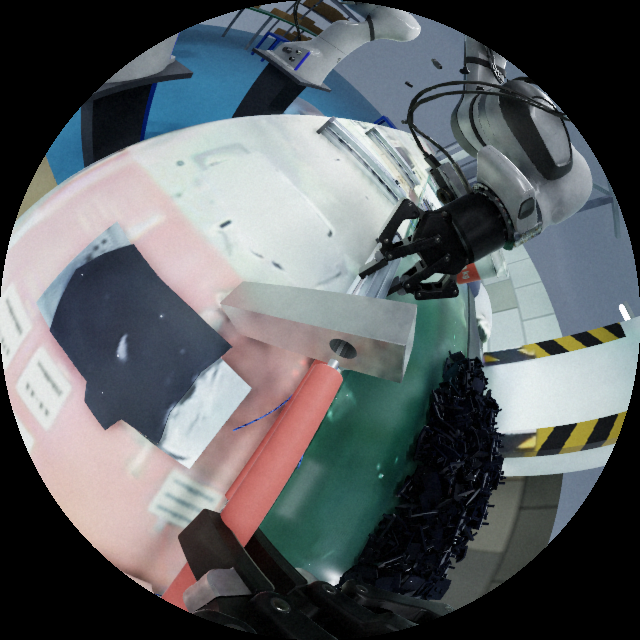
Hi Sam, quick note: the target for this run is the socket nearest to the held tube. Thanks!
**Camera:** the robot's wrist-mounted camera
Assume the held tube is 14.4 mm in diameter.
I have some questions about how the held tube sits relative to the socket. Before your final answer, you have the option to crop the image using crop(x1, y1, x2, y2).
crop(240, 280, 430, 470)
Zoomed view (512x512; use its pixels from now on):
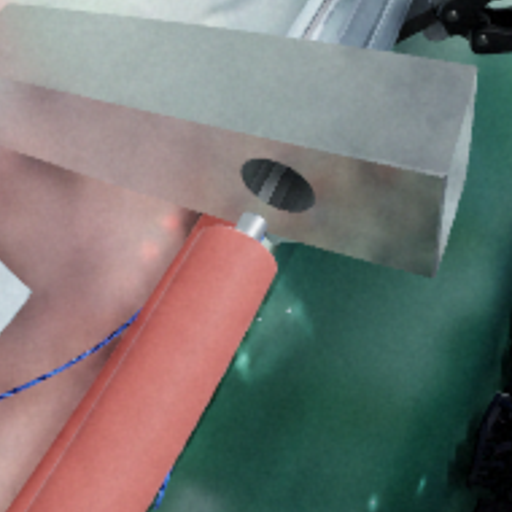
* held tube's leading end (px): [255, 219]
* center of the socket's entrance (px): [277, 186]
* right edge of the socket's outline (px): [313, 205]
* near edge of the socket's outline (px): [288, 166]
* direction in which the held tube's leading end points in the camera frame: [0.45, -0.68, 0.58]
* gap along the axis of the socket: 10 mm
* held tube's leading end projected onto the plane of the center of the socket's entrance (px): [279, 177]
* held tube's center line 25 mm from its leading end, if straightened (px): [185, 341]
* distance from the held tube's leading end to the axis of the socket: 3 mm
